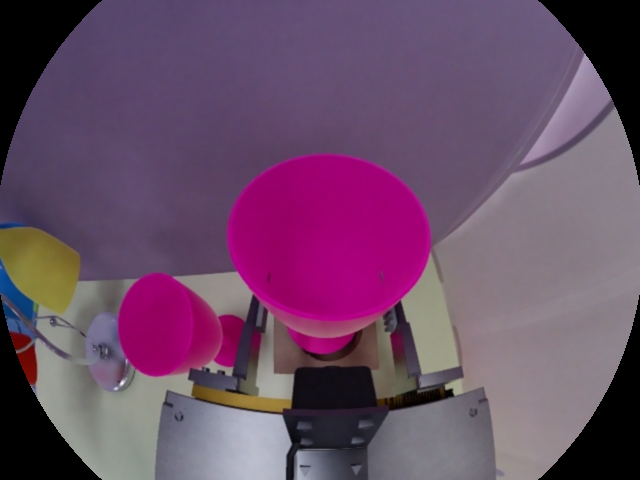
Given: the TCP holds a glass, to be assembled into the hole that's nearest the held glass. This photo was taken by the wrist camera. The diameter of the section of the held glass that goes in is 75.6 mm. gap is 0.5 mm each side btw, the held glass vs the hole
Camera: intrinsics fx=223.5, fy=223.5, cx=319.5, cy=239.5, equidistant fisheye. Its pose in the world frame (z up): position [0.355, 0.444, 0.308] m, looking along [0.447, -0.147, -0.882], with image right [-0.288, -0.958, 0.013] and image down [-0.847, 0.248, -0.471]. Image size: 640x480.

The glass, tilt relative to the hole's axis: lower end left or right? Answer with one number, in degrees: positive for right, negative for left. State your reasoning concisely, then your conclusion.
Lower end at (322, 318)
50 mm back along its center line: (323, 305)
If it were straight, that would be at (323, 310)
The difference has a component of 0.0 px left
At about 1.19 px/mm, that's 0.0 / 1.19 = 0.0 mm
Its back end leans asin(0.0 / 50) = 0° that way
So: 0
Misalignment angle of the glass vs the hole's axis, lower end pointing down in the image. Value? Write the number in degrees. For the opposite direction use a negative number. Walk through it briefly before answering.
Lower end at (322, 318)
50 mm back along its center line: (323, 305)
If it were straight, that would be at (323, 310)
The difference has a component of 5.2 px up in the image
At about 1.15 px/mm, that's 5.2 / 1.15 = 4.5 mm
Its back end leans asin(4.5 / 50) = 5° that way, so its lower end points down in the image
So: 5
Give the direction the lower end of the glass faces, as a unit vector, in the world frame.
[-0.09, 0.03, -1.00]
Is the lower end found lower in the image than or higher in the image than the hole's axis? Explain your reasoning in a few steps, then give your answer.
Lower end at (322, 318), hole at (328, 327)
Gap along the axis ≈ 11.5 mm
Pushed straight in, it lands at (321, 320)
Its miss has a component of 7.1 px up in the image
Scale that way ≈ 0.89 px/mm
Offset = 7.1 / 0.89 = 8.0 mm
So: higher
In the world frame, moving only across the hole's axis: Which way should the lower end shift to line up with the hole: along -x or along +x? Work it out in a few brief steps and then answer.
Move right ≈ 6.7 mm, along [-0.29, -0.96, 0.00]
Move down in the image ≈ 8.0 mm, along [-0.96, 0.29, 0.00]
x: 6.7 × -0.29 + 8.0 × -0.96 = -9.6 mm
So: -x
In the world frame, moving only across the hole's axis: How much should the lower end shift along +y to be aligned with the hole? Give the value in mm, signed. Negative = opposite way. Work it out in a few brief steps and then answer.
Move right ≈ 6.7 mm, along [-0.29, -0.96, 0.00]
Move down in the image ≈ 8.0 mm, along [-0.96, 0.29, 0.00]
y: 6.7 × -0.96 + 8.0 × 0.29 = -4.1 mm
So: -4.1
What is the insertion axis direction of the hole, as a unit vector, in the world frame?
[0.00, 0.00, -1.00]
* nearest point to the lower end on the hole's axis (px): (328, 325)
